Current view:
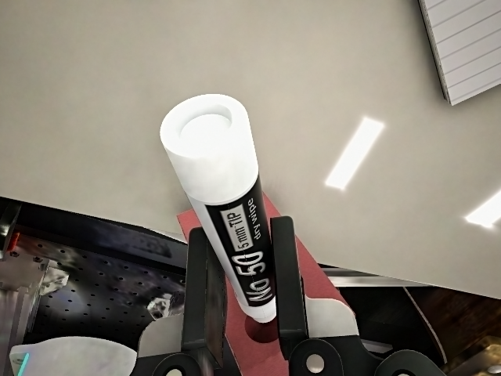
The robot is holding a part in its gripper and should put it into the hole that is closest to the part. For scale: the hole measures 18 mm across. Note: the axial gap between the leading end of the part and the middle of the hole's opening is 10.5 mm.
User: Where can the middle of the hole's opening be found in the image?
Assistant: (265, 323)
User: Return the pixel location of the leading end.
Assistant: (263, 308)
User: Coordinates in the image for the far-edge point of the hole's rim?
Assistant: (260, 305)
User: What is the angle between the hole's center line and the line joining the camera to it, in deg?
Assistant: 30
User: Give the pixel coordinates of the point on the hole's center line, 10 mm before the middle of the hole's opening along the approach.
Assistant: (262, 310)
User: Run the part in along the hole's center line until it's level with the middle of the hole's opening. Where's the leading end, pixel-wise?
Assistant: (266, 321)
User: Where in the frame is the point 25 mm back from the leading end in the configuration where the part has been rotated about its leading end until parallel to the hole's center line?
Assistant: (255, 271)
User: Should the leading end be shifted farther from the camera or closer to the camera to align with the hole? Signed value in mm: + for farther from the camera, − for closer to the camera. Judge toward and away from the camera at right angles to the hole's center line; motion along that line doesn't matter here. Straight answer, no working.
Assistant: -0.5
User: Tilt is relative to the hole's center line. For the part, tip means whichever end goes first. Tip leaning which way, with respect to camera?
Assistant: Away from the camera.
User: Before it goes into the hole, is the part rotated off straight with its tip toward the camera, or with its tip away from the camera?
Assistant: It's rotated with its tip away from the camera.
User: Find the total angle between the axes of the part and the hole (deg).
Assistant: 12
